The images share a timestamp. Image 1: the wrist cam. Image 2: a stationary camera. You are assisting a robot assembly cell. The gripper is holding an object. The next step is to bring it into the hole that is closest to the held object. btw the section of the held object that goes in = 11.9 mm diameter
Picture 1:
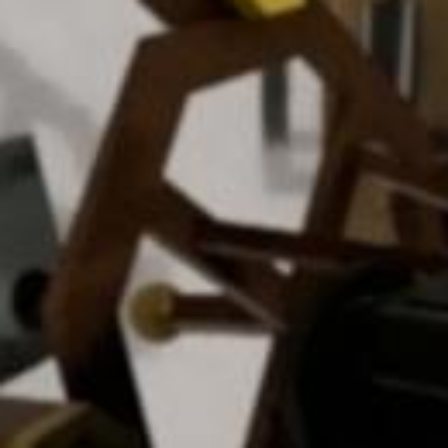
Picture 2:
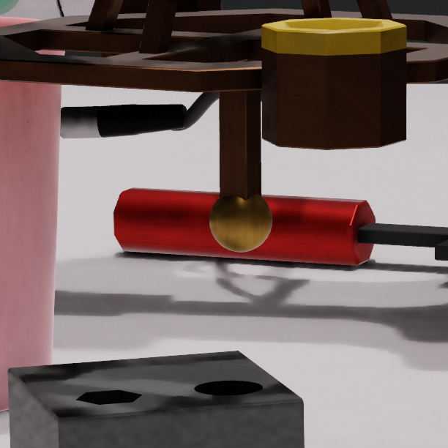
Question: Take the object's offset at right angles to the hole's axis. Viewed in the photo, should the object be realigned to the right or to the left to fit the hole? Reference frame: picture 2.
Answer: Left
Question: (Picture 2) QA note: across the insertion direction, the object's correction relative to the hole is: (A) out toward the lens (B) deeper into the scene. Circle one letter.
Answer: B
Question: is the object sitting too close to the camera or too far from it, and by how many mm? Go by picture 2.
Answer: too close to the camera, 2 mm
